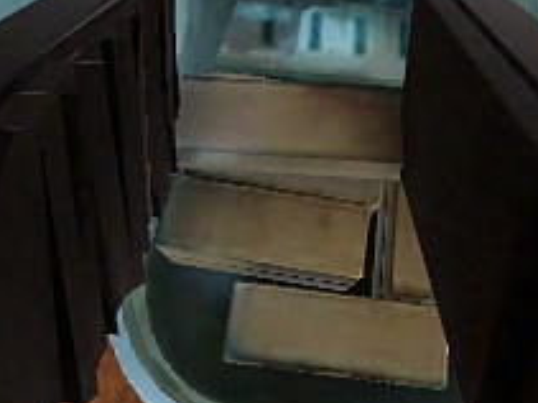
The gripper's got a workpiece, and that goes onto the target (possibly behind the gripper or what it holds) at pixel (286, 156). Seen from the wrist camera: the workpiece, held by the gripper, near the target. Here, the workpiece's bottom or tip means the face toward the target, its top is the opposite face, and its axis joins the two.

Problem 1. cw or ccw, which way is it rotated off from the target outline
ccw
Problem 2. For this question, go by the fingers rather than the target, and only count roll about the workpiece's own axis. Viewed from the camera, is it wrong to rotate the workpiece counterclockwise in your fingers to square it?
No
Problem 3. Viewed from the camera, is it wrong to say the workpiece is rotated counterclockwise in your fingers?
Yes
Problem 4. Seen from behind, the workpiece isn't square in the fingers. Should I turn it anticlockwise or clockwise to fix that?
anticlockwise
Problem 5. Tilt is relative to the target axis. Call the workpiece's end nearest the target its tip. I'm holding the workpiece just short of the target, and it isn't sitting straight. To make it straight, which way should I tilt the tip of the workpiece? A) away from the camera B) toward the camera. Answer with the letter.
A
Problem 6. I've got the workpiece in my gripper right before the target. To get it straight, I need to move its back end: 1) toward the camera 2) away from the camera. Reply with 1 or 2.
1
